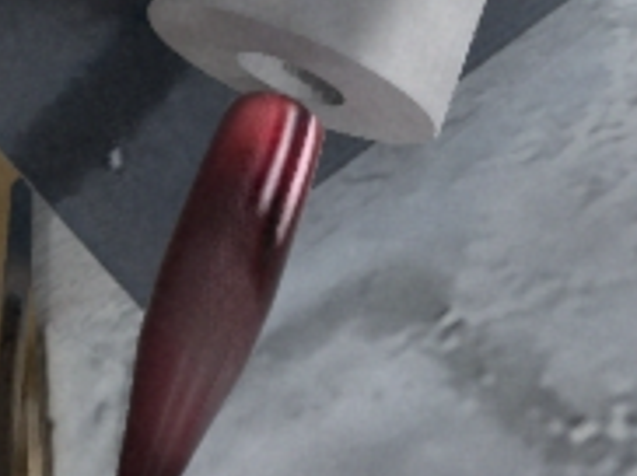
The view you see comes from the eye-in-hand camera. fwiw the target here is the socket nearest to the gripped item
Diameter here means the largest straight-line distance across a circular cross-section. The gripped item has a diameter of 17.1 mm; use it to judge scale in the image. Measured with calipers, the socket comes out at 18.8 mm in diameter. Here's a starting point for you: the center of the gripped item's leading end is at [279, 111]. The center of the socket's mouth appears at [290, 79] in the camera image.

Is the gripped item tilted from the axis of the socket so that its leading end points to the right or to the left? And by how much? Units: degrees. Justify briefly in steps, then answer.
Leading end at [279, 111]
50 mm back along its center line: [158, 438]
If it were straight, that would be at [140, 436]
The difference has a component of 16.4 px to the right
At about 7.6 px/mm, that's 16.4 / 7.6 = 2.2 mm
Its rear end leans asin(2.2 / 50) = 3° that way, so its leading end points to the left
=> Left, 3 degrees

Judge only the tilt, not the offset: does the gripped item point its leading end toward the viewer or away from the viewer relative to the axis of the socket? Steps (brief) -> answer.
If it were straight, the gripped item would be seen about 78° from end-on
It's seen about 58° from end-on
Its rear end leans 78 - 58 = 20° toward the viewer, so its leading end points away from the viewer
=> Away

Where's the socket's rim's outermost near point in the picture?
[296, 65]

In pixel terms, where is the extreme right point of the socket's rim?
[344, 103]

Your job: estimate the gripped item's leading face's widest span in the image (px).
87 px

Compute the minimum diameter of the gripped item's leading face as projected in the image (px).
47 px

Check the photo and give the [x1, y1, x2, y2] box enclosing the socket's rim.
[236, 52, 345, 105]

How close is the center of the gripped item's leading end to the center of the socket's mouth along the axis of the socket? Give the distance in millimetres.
4.7 mm

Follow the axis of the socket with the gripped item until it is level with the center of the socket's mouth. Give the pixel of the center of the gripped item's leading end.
[291, 84]

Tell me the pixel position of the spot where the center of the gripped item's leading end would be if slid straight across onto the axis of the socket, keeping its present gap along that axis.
[278, 106]

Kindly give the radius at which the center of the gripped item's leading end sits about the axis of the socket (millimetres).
2.9 mm
